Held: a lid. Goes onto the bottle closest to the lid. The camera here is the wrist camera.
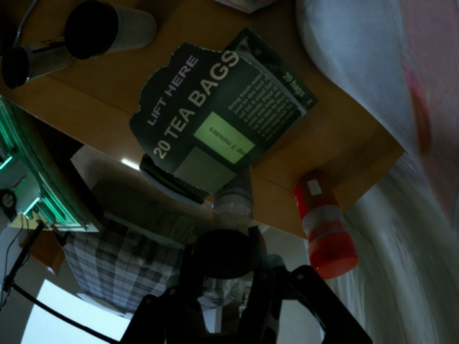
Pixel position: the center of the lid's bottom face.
x=223, y=250
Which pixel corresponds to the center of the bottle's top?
x=233, y=208
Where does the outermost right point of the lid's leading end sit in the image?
x=254, y=250
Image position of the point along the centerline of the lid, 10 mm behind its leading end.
x=223, y=261
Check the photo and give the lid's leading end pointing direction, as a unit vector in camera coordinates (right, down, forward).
[0.00, -0.47, 0.88]
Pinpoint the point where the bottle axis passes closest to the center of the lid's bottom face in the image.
x=231, y=261
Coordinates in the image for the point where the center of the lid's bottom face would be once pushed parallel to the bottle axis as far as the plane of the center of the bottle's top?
x=227, y=195
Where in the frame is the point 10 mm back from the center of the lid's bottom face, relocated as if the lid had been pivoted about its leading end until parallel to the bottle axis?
x=223, y=262
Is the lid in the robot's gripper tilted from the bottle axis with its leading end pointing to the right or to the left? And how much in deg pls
Left, 2°
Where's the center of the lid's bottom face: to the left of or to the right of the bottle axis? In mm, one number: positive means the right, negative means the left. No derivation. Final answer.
-5.8
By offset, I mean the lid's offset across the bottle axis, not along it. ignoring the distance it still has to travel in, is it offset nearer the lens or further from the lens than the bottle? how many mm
nearer the lens, 17.1 mm
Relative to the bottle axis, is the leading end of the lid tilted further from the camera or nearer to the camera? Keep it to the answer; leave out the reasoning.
Further
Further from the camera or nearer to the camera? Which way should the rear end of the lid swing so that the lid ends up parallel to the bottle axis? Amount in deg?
Further, 8°
